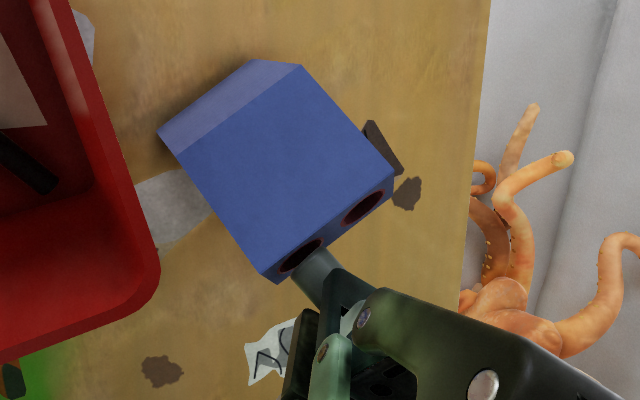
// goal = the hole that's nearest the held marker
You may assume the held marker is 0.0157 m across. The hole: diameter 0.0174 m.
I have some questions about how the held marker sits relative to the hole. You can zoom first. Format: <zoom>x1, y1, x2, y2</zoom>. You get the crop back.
<zoom>250, 210, 350, 310</zoom>
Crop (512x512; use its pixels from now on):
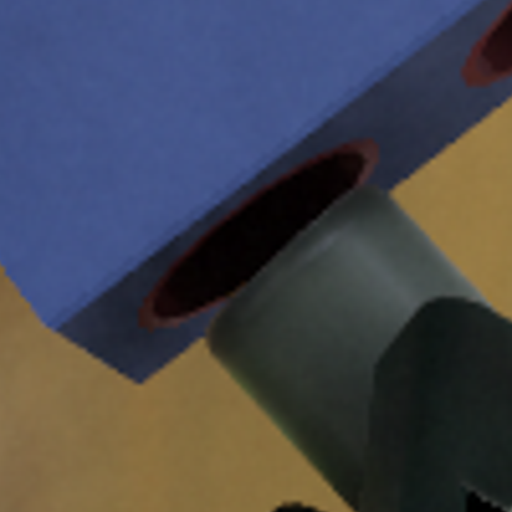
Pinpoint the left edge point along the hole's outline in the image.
x=154, y=317
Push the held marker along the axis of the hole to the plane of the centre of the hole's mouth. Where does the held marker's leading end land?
x=265, y=232
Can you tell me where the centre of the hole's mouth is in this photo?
x=260, y=236
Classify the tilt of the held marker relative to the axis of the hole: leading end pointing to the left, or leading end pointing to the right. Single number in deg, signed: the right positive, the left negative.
-5
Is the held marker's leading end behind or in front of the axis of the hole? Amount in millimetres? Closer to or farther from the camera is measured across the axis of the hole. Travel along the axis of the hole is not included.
0 mm
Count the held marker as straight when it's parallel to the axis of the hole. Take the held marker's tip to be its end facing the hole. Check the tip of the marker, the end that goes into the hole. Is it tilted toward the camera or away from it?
Toward the camera
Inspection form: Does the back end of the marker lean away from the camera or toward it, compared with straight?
The back end leans 12° away from the camera.
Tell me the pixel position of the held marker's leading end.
x=281, y=253
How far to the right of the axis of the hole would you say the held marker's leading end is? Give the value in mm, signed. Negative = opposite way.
0
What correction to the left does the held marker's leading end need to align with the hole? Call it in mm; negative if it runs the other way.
0
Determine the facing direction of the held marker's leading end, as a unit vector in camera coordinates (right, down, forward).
[-0.68, -0.73, 0.09]
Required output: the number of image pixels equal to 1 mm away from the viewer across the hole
3.6
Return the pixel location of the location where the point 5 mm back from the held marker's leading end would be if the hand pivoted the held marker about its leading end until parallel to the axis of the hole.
x=326, y=312
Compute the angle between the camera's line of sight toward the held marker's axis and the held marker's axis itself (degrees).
89 degrees
